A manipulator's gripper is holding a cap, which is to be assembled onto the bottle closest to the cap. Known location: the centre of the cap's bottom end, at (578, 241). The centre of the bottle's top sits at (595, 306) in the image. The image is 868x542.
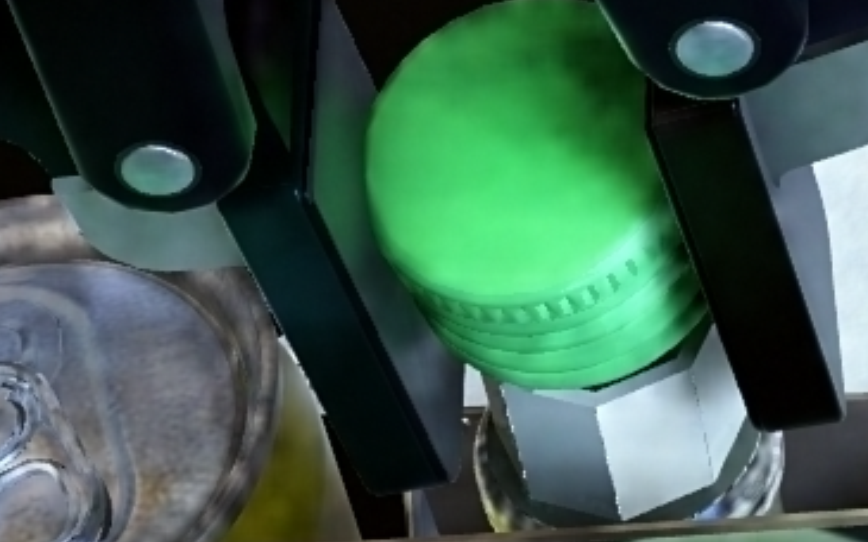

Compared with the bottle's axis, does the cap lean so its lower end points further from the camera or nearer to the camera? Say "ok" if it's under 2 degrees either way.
further
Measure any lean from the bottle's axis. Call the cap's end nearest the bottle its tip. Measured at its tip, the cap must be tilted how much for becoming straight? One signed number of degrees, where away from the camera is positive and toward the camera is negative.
-15°
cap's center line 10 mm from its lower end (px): (543, 183)
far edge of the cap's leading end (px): (539, 104)
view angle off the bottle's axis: 43 degrees
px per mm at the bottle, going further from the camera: 9.5
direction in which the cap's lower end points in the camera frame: [0.27, 0.50, 0.82]
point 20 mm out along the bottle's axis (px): (554, 126)
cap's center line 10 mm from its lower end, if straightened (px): (557, 150)
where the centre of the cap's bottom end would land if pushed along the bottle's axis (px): (593, 307)
